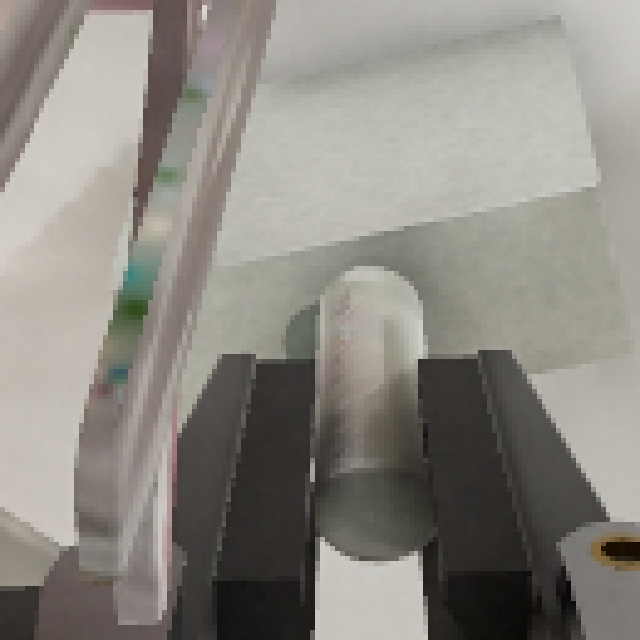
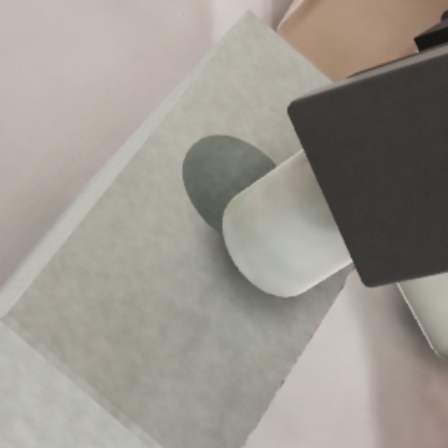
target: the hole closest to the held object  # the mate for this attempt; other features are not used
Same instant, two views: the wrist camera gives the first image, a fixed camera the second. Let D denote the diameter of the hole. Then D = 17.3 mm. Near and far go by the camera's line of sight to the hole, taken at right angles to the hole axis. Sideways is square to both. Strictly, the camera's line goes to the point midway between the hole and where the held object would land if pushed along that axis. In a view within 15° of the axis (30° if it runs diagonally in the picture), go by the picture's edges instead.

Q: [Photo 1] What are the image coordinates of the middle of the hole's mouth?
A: (341, 344)
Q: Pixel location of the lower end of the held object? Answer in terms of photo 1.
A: (370, 305)
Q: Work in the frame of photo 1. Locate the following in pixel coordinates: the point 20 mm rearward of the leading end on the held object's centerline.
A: (369, 384)
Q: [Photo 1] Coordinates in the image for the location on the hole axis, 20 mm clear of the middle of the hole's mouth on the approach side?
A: (336, 437)
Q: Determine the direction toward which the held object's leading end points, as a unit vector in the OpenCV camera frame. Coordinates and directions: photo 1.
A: [-0.04, -0.45, 0.89]
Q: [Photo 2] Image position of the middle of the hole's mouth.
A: (239, 190)
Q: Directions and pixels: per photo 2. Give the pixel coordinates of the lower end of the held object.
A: (262, 248)
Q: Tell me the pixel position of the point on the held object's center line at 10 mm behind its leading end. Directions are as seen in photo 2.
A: (310, 216)
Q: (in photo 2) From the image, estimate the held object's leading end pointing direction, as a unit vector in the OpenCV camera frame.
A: [-0.59, 0.43, 0.68]
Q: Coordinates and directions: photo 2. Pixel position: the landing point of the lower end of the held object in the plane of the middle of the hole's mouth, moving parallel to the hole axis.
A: (258, 252)
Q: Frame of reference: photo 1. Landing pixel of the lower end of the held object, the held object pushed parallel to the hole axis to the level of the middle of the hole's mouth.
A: (370, 301)
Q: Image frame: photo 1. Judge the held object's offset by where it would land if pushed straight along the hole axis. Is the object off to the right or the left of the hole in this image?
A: The right
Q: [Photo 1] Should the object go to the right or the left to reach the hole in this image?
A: The left
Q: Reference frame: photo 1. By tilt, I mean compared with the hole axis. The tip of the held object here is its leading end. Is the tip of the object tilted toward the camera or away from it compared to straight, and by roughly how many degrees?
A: Away from the camera, 7°
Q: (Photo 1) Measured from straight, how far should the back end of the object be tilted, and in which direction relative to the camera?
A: 7°, away from the camera
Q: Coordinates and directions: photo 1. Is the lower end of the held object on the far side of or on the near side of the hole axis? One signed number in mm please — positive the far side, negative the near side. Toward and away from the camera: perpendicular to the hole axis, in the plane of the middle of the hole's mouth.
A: -8.3
